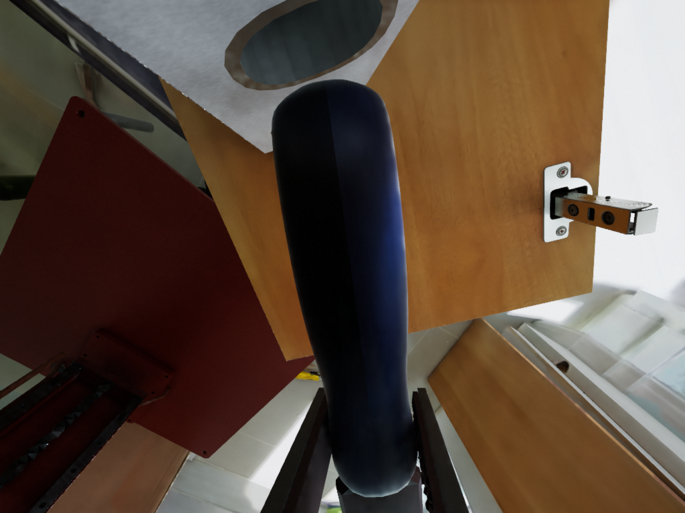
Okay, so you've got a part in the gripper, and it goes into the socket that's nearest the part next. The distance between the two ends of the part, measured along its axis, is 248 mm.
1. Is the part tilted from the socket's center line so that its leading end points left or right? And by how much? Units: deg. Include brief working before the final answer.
Leading end at [323, 88]
50 mm back along its center line: [352, 281]
If it were straight, that would be at [381, 275]
The difference has a component of 29.4 px left
At about 3.37 px/mm, that's 29.4 / 3.37 = 8.7 mm
Its tail end leans asin(8.7 / 50) = 10° that way, so its leading end points right
=> Right, 10 degrees
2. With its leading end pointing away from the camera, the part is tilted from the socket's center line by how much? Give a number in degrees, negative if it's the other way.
0
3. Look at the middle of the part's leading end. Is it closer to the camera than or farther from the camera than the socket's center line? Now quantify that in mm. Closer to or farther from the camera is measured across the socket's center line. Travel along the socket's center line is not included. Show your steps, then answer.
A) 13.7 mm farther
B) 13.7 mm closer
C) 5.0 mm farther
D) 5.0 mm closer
Leading end at [323, 88], socket at [312, 48]
Gap along the axis ≈ 9.8 mm
Pushed straight in, it lands at [308, 38]
Its miss has a component of 10.7 px closer to the camera
Scale that way ≈ 2.14 px/mm
Offset = 10.7 / 2.14 = 5.0 mm
=> D
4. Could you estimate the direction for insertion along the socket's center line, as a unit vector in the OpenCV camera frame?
[-0.32, -0.89, -0.32]
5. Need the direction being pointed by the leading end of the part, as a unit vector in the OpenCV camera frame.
[-0.15, -0.93, -0.34]
